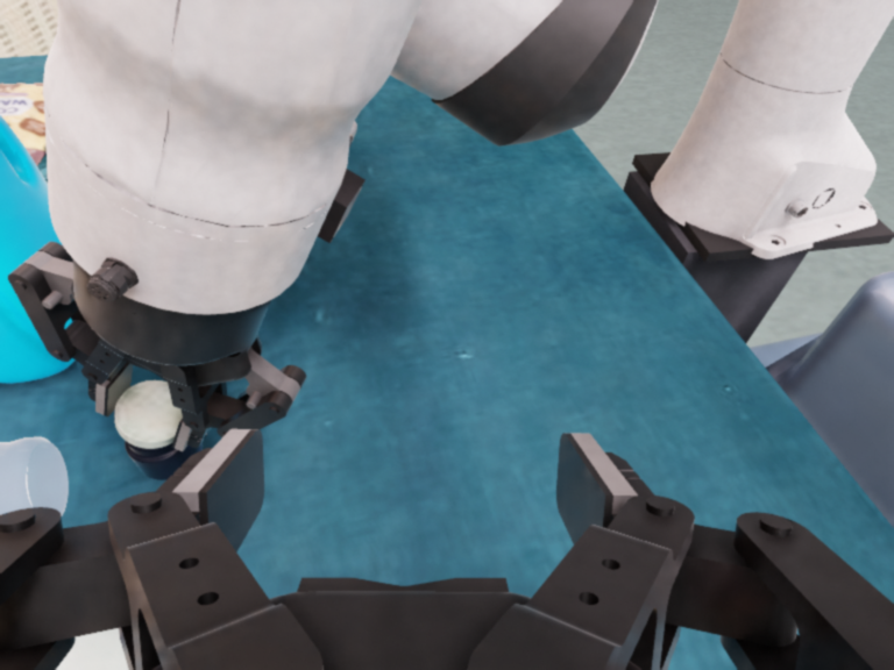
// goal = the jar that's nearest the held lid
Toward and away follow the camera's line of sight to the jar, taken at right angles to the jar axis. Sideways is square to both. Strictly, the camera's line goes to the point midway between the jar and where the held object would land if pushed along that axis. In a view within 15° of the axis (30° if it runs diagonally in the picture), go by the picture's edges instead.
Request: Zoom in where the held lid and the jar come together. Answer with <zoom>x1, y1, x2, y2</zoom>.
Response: <zoom>90, 360, 210, 480</zoom>
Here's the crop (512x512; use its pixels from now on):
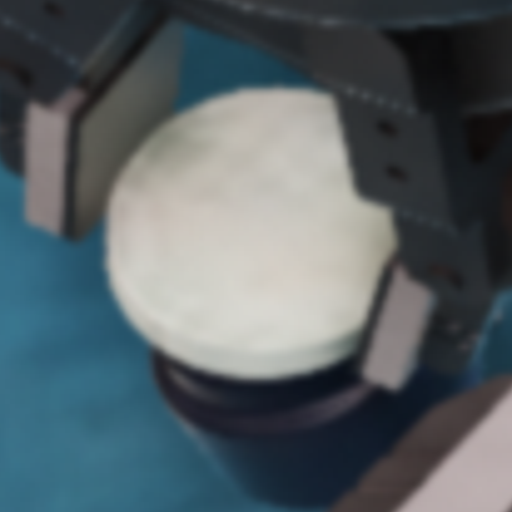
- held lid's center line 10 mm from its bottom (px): (275, 216)
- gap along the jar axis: 9.8 mm
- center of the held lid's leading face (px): (271, 244)

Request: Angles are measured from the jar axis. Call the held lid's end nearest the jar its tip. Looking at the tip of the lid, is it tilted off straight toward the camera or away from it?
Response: Away

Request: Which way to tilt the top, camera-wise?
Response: Away from the camera.
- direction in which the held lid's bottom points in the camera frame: [-0.44, 0.50, 0.74]
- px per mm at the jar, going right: 7.9
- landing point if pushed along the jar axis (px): (294, 282)

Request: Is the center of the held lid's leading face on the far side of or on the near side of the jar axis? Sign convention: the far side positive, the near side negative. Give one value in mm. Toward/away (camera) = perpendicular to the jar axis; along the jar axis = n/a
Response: -2.5

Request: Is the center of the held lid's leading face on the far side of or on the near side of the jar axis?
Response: near side

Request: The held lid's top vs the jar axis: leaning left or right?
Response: right

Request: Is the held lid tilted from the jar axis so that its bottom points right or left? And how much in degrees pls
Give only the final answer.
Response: left, 13°
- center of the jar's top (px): (273, 277)
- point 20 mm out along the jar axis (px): (224, 199)
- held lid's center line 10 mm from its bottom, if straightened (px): (246, 204)
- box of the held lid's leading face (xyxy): [107, 117, 426, 379]
